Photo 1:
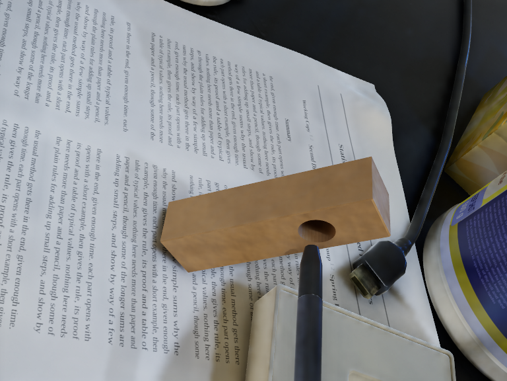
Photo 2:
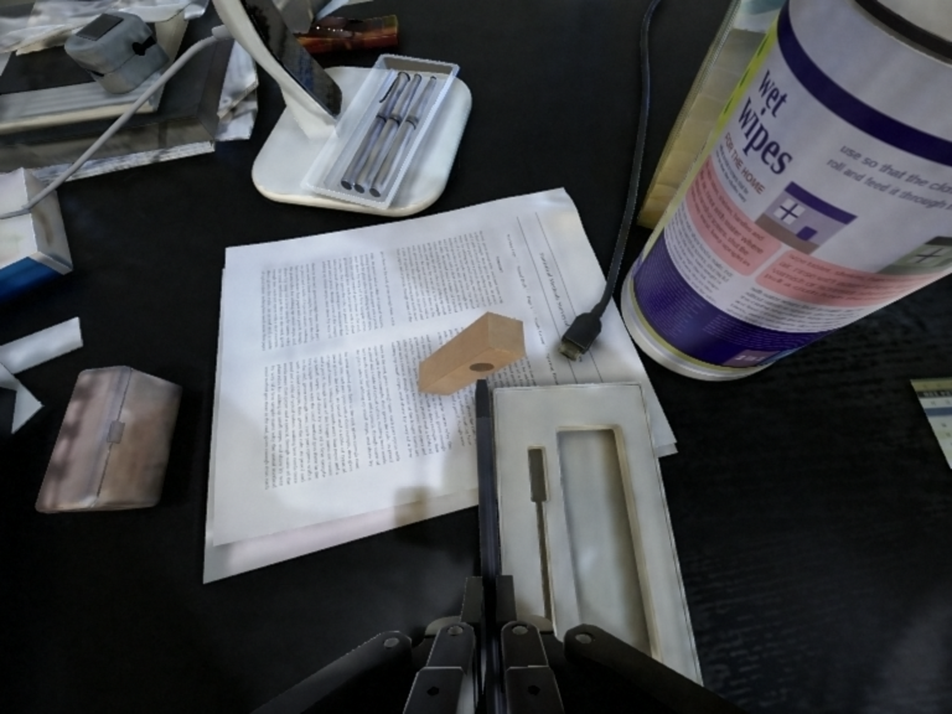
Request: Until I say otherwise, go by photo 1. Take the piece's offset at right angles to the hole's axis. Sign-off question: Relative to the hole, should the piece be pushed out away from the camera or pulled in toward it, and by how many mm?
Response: In toward the camera, 1.4 mm

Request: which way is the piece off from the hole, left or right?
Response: left

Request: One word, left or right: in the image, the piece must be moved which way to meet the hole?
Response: right

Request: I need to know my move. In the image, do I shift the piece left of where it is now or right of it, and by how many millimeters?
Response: Right of it, 1.5 mm
